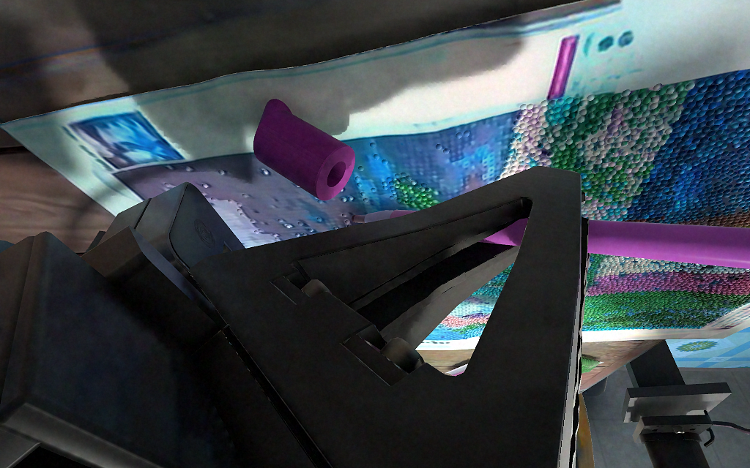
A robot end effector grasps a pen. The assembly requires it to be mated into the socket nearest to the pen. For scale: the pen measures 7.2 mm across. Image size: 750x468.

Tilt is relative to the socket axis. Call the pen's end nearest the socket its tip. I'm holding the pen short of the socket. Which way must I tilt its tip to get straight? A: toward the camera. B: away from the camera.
A

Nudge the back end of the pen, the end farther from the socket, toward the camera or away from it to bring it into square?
Away from it

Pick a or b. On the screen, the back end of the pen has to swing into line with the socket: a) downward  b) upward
a

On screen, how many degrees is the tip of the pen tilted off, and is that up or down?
22°, down

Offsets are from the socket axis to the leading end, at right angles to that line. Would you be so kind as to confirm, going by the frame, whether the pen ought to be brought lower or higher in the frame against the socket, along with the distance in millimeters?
Higher, 9 mm

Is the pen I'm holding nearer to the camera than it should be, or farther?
It's farther than it should be.

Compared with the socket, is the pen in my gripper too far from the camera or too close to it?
It's too far from the camera.

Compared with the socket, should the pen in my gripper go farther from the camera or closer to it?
It should go closer to the camera.
